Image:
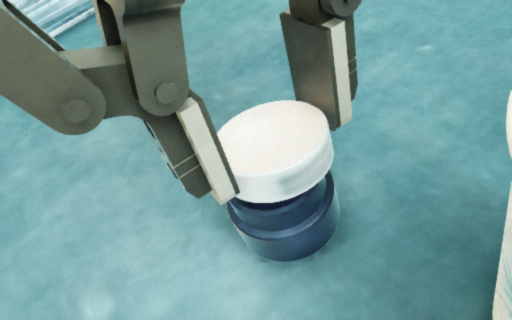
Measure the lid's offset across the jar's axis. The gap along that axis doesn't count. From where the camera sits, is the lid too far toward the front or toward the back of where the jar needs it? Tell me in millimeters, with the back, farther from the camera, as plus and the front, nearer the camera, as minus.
+0.8 mm
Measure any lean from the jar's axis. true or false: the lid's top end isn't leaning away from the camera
false
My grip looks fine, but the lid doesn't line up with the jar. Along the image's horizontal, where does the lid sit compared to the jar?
To the right of it.
